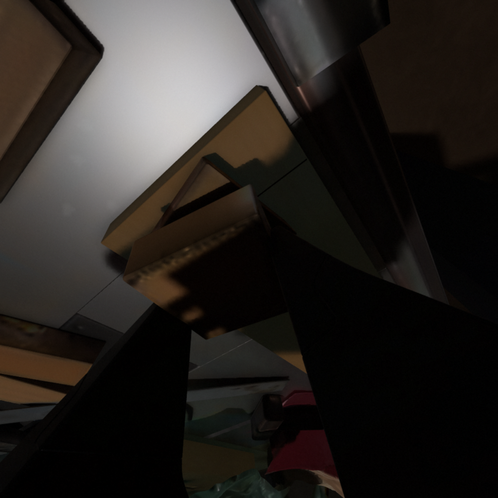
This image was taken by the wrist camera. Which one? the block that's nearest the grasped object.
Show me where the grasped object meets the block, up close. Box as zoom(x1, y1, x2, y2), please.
zoom(80, 70, 390, 380)
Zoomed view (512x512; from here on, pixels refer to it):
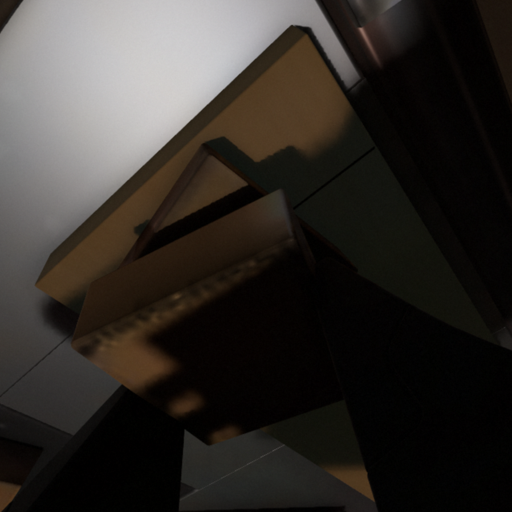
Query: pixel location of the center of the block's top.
(235, 284)
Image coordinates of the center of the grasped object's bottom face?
(235, 310)
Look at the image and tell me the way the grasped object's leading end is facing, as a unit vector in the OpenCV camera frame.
[-0.11, -0.61, 0.78]
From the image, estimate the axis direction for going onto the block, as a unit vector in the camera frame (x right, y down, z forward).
[-0.08, -0.59, 0.80]
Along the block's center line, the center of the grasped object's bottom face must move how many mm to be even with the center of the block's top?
9 mm
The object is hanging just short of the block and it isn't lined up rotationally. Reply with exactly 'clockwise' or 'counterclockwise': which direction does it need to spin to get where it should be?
counterclockwise
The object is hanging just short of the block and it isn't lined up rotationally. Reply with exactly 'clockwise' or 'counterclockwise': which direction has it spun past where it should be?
clockwise
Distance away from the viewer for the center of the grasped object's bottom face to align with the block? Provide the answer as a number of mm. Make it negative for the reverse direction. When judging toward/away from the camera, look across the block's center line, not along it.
-1
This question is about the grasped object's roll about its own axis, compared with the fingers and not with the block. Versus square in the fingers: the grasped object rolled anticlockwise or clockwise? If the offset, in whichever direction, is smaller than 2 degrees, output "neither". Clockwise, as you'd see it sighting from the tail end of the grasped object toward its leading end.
Clockwise
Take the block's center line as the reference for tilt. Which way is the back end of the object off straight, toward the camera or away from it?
Away from the camera, by 1.8°.
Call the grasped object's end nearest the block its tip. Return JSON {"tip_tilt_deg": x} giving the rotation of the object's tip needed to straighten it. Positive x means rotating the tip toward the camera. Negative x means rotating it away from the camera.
{"tip_tilt_deg": -1.8}
